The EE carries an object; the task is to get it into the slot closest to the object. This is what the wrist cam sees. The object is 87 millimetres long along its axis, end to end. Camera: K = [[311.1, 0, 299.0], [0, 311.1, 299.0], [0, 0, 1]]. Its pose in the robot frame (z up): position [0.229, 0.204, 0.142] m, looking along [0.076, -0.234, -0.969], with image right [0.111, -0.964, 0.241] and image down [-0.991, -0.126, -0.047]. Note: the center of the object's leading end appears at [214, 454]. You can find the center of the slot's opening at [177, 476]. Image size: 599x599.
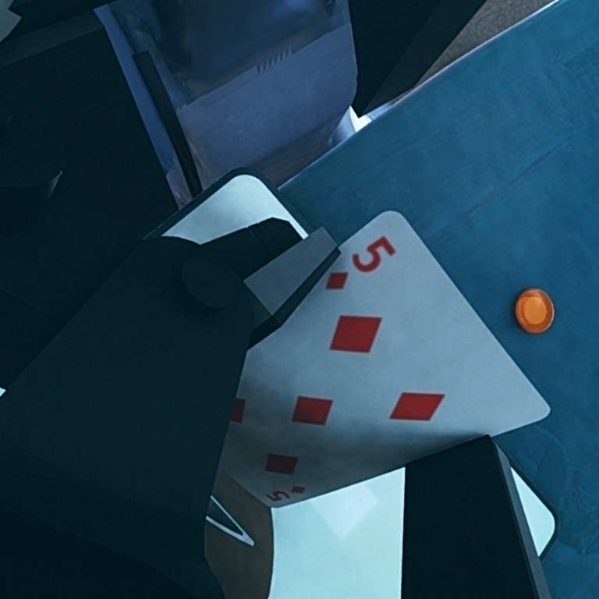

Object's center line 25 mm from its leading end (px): [265, 428]
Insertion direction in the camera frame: [-0.78, 0.60, 0.17]
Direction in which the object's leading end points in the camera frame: [-0.71, 0.53, 0.47]
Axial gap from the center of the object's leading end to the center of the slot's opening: 9.1 mm
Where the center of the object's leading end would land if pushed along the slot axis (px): [194, 468]
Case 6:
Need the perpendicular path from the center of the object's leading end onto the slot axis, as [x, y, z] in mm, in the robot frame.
[0.5, 4.3, 6.4]
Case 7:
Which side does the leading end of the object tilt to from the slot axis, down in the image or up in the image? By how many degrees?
Up, 5°
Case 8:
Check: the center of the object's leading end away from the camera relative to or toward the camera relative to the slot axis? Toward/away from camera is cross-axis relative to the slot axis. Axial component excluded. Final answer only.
Away
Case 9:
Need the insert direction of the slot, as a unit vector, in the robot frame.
[-0.67, 0.64, -0.38]
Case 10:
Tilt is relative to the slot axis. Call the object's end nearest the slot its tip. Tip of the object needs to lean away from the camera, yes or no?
No
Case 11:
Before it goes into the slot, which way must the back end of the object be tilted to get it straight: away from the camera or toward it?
The back end must be tilted 17° away from the camera.
